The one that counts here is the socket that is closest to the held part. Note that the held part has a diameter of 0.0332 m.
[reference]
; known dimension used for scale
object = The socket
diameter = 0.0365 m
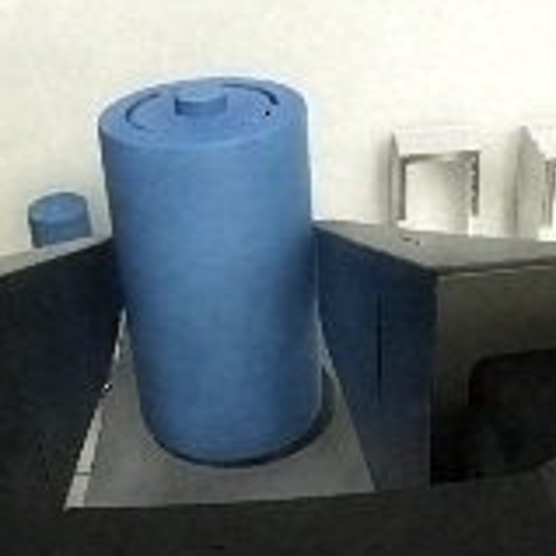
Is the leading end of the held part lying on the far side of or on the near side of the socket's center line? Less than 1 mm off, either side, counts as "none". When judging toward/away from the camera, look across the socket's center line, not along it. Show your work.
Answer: Leading end at (231, 405), socket at (240, 400)
Gap along the axis ≈ 1.9 mm
Pushed straight in, it lands at (232, 413)
Its miss has a component of 11.6 px to the near side
Scale that way ≈ 3.38 px/mm
Offset = 11.6 / 3.38 = 3.4 mm
Answer: Near side
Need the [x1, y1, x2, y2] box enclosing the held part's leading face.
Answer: [142, 356, 322, 464]
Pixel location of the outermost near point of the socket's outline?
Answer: (249, 466)
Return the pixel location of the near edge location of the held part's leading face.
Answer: (239, 463)
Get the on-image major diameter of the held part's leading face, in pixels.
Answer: 180 px
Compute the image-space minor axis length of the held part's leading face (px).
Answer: 107 px
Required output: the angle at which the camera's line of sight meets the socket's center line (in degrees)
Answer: 51°
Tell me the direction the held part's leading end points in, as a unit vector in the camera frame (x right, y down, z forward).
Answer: [0.07, 0.94, 0.34]
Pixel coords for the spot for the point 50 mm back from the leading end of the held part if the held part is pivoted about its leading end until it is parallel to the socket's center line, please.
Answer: (198, 160)
